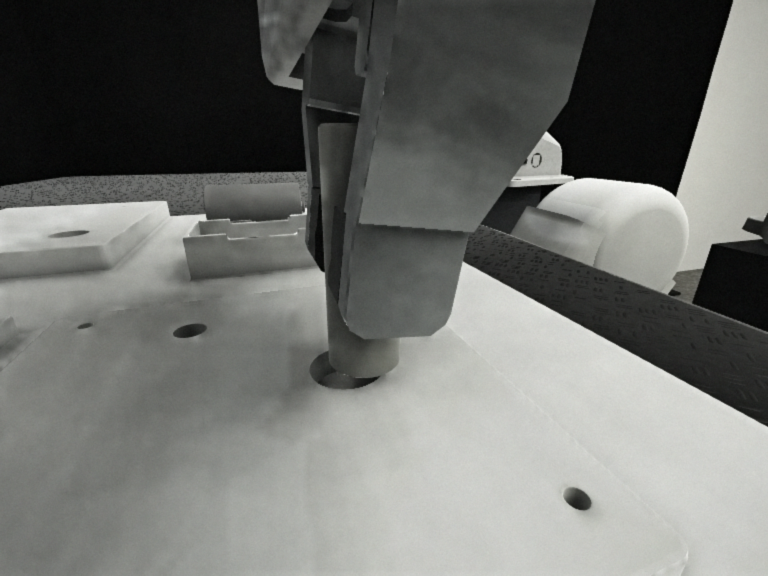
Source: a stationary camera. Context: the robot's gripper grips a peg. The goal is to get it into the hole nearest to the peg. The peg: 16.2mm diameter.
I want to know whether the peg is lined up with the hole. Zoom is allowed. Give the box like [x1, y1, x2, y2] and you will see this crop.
[270, 260, 450, 440]
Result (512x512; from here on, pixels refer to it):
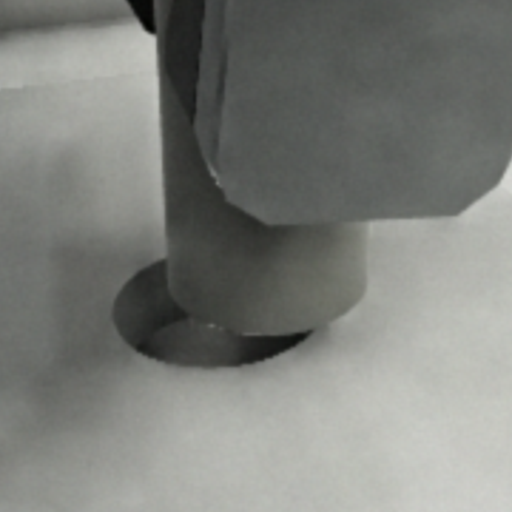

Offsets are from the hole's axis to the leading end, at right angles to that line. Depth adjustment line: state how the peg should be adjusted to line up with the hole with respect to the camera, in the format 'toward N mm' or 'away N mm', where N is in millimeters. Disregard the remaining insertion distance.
away 1.4 mm

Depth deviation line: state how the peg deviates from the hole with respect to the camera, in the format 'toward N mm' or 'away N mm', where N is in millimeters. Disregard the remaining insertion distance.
toward 1.4 mm

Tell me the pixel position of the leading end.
(268, 279)

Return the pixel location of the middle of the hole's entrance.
(220, 300)

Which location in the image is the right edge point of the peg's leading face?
(368, 275)

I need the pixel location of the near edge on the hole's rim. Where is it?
(220, 366)

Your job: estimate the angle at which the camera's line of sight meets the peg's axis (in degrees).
57°

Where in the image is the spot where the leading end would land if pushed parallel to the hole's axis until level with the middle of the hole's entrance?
(269, 307)

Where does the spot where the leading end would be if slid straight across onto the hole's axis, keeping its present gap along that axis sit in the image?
(218, 272)
